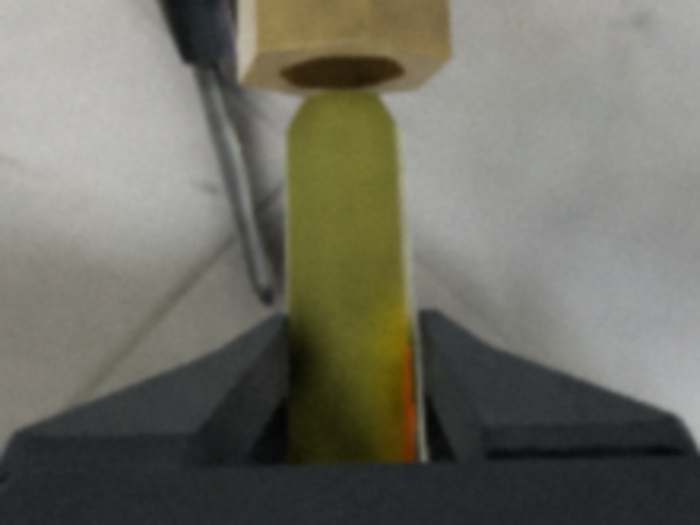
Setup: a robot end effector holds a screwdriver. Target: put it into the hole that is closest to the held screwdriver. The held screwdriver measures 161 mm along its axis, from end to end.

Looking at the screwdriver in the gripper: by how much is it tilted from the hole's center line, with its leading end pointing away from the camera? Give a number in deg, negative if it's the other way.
5

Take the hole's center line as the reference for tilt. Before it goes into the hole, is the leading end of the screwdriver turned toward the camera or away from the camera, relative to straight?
away

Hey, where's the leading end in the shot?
(342, 98)

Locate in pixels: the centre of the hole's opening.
(342, 73)

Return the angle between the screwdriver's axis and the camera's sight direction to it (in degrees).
70°

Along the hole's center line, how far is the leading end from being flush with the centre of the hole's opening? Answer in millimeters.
5.1 mm

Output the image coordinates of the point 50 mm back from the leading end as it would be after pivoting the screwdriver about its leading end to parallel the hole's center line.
(352, 410)

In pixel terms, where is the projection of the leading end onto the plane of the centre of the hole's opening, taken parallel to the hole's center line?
(341, 68)
